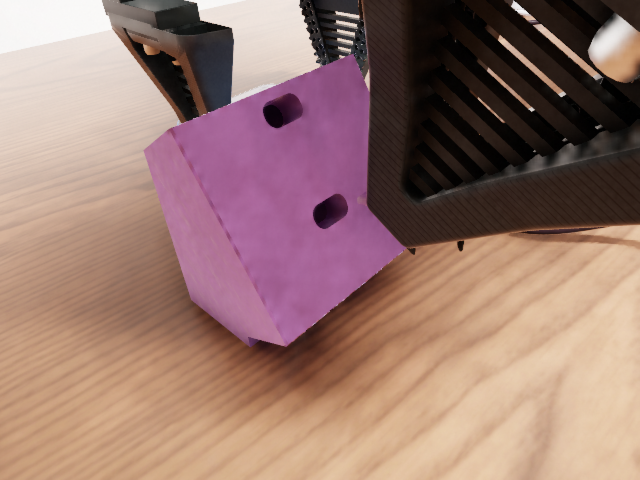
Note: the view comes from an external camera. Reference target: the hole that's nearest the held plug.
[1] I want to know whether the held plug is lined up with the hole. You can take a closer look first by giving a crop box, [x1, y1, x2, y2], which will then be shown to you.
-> [290, 150, 390, 250]
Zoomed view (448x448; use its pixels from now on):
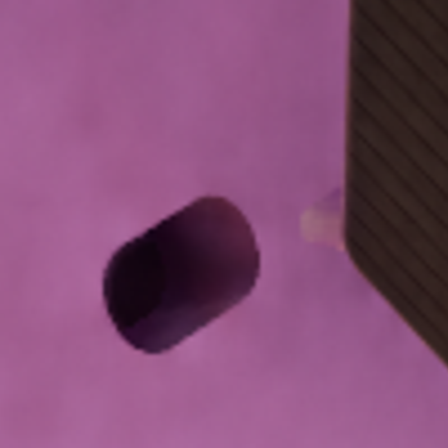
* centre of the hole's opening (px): x=183, y=273
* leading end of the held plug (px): x=345, y=201
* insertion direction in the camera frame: [-0.57, 0.06, 0.82]
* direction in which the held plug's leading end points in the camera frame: [-0.66, -0.17, 0.73]
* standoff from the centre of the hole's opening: 15.2 mm
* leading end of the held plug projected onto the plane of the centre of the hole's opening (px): x=191, y=233
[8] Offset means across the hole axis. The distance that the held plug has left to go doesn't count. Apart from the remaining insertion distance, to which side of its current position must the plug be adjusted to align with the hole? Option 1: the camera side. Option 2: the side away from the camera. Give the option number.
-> 1
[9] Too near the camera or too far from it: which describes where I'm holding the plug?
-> Too far from it.
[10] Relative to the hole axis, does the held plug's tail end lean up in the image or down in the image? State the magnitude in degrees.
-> 13.9 degrees down
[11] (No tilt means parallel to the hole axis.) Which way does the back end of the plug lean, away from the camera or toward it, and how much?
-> Away from the camera, 4.6 degrees.
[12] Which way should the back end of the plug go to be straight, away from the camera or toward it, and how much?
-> Toward the camera, 4.6 degrees.
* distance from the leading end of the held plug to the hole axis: 2.7 mm
